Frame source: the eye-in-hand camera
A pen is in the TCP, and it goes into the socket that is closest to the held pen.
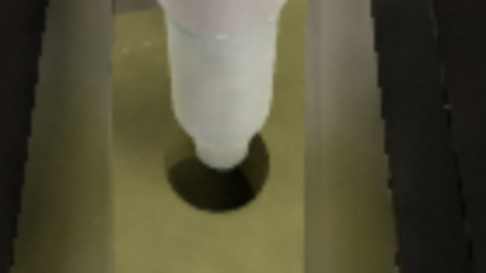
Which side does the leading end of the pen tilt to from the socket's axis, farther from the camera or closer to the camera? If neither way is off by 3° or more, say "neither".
Closer
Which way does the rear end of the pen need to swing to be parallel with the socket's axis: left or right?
Right
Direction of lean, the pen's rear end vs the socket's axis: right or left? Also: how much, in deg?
6° left
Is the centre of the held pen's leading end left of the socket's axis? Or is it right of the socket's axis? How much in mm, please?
0 mm
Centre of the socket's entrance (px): (216,161)
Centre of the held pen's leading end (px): (221,163)
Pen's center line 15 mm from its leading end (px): (222,88)
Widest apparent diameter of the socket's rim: 106 px
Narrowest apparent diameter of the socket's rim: 100 px
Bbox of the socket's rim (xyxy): [164, 111, 269, 212]
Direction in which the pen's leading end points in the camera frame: [0.03, 0.45, 0.89]
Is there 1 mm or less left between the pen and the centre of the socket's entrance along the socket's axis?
Yes
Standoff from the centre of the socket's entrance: 1 mm
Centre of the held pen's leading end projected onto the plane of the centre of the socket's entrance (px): (221,166)
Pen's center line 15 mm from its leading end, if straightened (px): (238,104)
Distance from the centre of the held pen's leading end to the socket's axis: 1 mm
